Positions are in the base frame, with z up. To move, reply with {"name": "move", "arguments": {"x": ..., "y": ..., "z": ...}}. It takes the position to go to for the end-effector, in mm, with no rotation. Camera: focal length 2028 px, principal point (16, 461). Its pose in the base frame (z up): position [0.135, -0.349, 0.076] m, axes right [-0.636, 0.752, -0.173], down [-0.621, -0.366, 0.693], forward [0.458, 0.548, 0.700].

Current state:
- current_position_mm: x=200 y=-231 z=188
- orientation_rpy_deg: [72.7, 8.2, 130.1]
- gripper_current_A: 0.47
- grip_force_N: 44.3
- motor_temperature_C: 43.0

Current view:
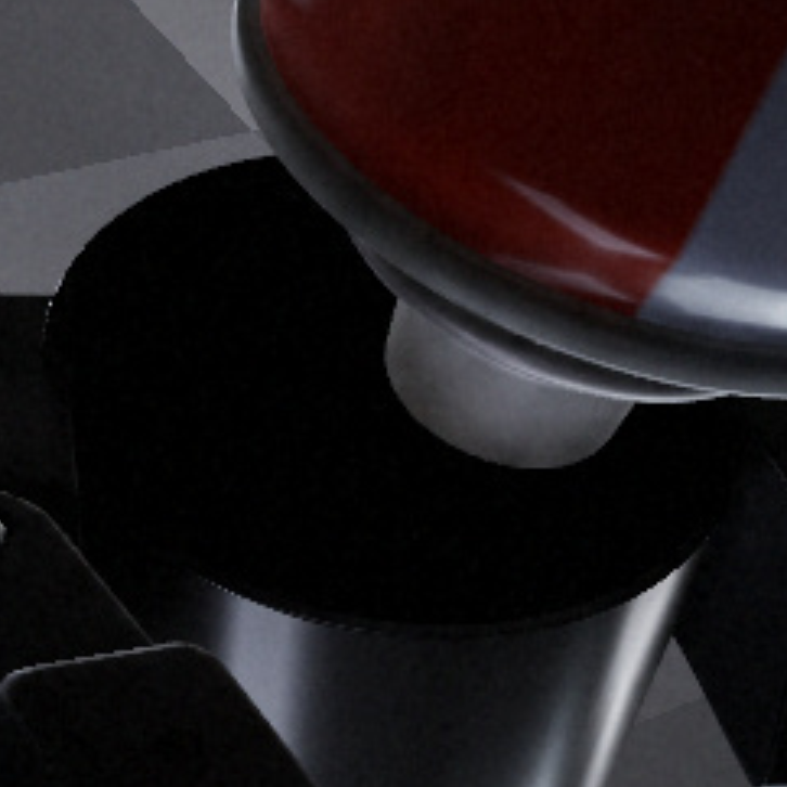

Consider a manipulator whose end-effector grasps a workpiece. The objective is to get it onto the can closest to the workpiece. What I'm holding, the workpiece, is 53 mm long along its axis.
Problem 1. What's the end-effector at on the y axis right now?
-231 mm
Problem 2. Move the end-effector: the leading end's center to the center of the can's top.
{"name": "move", "arguments": {"x": 190, "y": -234, "z": 181}}
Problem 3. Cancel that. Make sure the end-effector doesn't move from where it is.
{"name": "move", "arguments": {"x": 200, "y": -231, "z": 188}}
